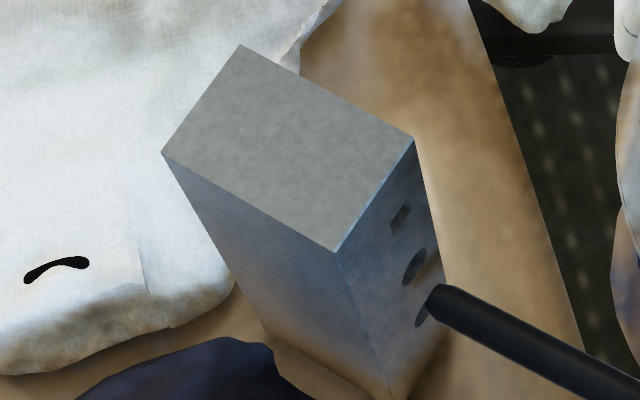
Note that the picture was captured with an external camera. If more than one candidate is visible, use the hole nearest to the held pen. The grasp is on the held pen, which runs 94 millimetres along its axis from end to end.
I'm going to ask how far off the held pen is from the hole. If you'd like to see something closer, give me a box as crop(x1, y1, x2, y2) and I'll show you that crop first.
crop(350, 130, 600, 380)
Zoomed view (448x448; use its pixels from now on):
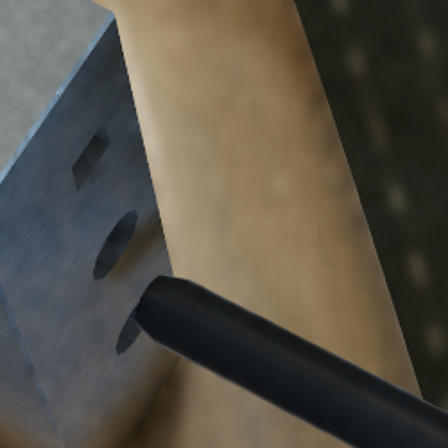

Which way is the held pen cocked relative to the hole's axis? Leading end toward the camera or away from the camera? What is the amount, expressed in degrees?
away, 7°

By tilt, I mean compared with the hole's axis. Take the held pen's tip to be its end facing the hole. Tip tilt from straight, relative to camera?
7° away from the camera.

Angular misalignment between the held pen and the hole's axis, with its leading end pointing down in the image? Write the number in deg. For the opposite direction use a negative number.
2

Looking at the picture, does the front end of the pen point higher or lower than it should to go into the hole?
lower
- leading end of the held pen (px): [151, 300]
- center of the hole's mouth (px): [115, 245]
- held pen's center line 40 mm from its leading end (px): [376, 418]
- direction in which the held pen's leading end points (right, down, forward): [-0.80, -0.40, 0.45]
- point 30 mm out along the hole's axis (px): [282, 340]
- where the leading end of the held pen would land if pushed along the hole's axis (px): [102, 272]
